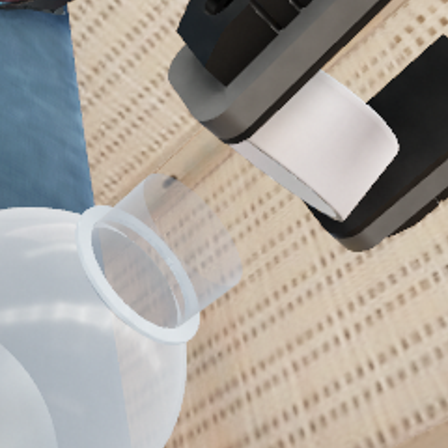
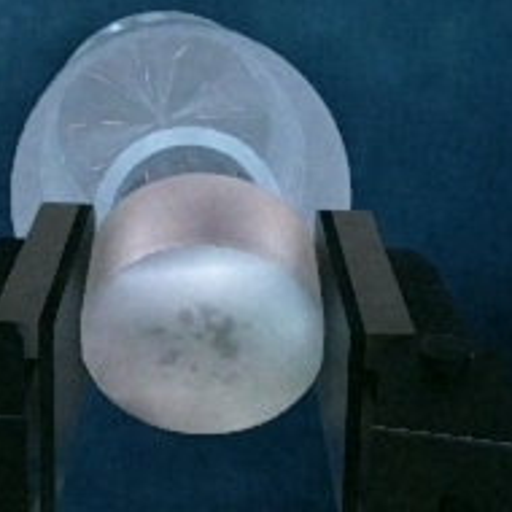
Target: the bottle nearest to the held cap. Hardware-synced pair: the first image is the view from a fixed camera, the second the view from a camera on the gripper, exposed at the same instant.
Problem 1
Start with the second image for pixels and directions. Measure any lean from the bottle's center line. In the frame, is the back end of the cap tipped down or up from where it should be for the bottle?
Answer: down

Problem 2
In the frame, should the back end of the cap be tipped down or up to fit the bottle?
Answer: up

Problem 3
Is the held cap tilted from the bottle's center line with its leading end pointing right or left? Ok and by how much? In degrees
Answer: right, 4°

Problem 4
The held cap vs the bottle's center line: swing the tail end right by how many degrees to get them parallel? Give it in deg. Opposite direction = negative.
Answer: 4

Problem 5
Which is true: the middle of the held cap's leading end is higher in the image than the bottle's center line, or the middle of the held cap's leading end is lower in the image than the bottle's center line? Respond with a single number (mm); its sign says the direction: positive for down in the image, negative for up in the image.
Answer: -0.6
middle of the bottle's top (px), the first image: [142, 270]
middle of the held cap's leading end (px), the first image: [269, 167]
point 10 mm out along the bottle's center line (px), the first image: [179, 240]
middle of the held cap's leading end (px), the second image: [202, 267]
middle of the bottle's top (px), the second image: [188, 223]
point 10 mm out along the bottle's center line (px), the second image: [191, 237]
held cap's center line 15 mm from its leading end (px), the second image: [201, 346]
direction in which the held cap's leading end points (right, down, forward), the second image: [0.05, -0.43, 0.90]
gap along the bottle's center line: 31.6 mm
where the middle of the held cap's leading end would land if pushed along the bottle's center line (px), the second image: [190, 220]
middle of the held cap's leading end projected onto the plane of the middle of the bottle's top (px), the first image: [141, 272]

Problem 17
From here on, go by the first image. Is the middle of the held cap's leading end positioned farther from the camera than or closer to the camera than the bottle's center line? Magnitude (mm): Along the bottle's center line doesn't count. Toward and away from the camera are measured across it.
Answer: closer, 0.6 mm

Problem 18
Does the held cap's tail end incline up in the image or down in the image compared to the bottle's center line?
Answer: up

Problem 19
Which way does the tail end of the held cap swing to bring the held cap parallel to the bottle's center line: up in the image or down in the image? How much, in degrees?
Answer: down, 13°
